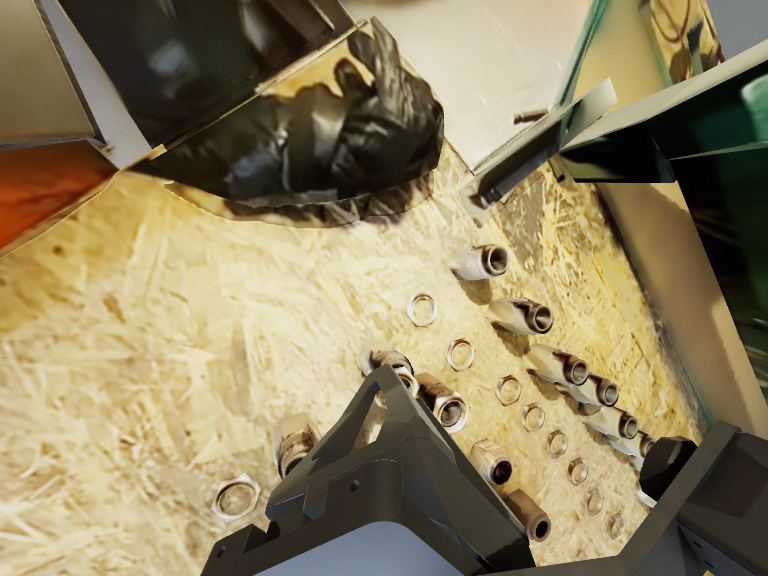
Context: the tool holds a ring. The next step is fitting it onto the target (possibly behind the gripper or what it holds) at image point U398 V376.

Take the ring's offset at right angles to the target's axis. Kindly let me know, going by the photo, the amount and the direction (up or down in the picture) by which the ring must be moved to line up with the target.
Up, 3 mm
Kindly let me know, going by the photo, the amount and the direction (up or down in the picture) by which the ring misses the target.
Down, 3 mm
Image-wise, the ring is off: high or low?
Low
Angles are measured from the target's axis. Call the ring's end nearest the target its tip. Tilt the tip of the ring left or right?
Left
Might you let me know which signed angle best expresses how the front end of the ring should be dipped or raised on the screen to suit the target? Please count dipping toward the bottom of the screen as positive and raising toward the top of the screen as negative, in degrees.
+13°
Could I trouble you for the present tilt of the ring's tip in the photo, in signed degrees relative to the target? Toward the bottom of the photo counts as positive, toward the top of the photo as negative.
-13°
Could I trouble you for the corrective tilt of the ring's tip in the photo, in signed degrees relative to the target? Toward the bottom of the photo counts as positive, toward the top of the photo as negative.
+13°
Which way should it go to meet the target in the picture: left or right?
Right
